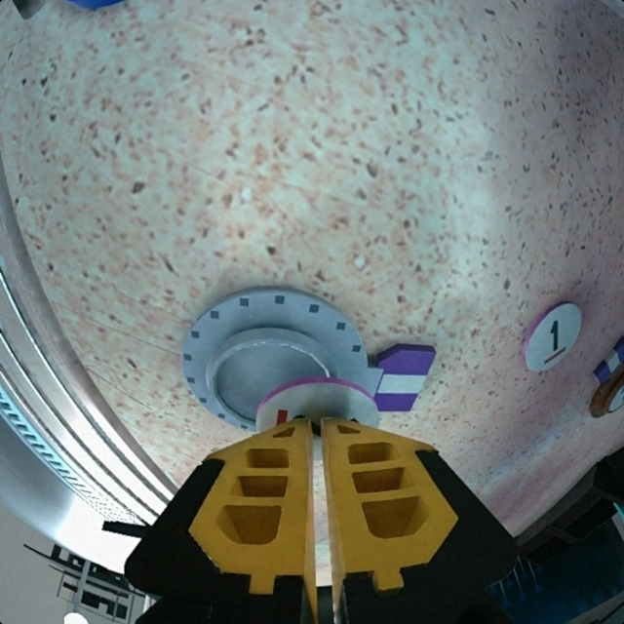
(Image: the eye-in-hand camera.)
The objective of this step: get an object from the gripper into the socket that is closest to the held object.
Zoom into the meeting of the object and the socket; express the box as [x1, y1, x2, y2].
[140, 230, 440, 530]
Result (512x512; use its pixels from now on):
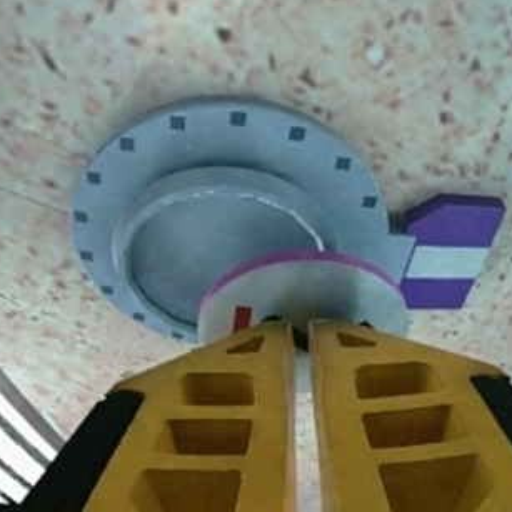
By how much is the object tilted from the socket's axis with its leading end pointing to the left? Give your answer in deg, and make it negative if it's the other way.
-0.8
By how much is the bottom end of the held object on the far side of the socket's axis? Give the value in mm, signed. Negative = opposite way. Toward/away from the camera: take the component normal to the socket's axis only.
1
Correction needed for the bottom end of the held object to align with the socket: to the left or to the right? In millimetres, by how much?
Left, 16 mm
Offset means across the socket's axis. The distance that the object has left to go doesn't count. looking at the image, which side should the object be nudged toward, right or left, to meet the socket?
left
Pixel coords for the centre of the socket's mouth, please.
(225, 275)
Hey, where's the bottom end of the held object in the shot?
(303, 325)
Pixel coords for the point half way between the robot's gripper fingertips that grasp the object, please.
(298, 341)
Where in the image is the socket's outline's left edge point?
(126, 272)
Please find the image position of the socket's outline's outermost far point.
(230, 338)
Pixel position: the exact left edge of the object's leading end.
(199, 323)
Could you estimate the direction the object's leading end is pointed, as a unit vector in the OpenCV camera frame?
[-0.04, -0.49, 0.87]
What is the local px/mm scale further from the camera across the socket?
3.4
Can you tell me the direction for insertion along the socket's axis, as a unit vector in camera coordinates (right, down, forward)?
[-0.05, -0.49, 0.87]
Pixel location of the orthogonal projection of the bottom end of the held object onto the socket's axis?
(222, 322)
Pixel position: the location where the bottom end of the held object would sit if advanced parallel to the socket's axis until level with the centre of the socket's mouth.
(299, 278)
